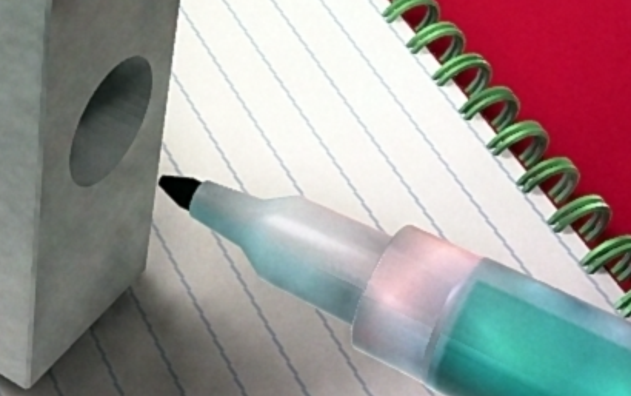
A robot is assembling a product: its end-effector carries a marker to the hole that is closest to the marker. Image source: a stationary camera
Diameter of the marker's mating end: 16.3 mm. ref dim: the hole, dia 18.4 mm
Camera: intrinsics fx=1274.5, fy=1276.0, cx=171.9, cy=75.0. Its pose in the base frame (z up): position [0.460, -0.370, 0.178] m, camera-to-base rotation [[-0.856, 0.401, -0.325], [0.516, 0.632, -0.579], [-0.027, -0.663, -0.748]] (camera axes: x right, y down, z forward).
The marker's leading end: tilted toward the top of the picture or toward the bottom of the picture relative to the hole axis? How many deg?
Down, 1°
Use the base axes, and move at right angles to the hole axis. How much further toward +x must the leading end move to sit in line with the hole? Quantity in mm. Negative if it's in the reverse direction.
+0.5
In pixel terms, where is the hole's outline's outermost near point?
[85, 107]
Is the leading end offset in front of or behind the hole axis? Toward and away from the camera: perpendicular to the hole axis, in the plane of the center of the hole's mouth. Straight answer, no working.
Behind
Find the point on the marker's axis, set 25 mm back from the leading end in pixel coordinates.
[330, 261]
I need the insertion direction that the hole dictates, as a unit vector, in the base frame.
[0.43, -0.90, 0.00]
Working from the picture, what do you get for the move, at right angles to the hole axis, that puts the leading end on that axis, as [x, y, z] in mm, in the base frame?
[0.5, 0.2, 8.1]
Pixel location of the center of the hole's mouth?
[112, 121]
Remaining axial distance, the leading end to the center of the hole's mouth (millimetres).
6.9 mm
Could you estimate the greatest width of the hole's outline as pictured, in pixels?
144 px
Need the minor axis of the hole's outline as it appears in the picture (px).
58 px
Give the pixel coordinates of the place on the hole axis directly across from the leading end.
[157, 144]
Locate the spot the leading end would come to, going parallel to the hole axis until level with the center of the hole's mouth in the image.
[118, 158]
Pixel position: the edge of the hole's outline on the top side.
[144, 58]
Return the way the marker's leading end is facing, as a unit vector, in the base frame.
[0.43, -0.90, -0.05]
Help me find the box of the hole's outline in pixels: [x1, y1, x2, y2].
[69, 56, 152, 187]
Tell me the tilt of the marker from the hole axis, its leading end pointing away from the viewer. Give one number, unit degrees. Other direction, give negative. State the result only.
+2
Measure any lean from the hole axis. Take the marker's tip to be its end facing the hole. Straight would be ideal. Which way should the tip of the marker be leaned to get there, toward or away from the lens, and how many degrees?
Toward the lens, 2°
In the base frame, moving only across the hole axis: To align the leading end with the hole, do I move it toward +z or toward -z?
+z
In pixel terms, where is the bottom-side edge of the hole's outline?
[79, 186]
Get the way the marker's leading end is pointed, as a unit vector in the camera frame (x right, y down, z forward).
[-0.83, -0.36, 0.42]
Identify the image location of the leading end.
[161, 180]
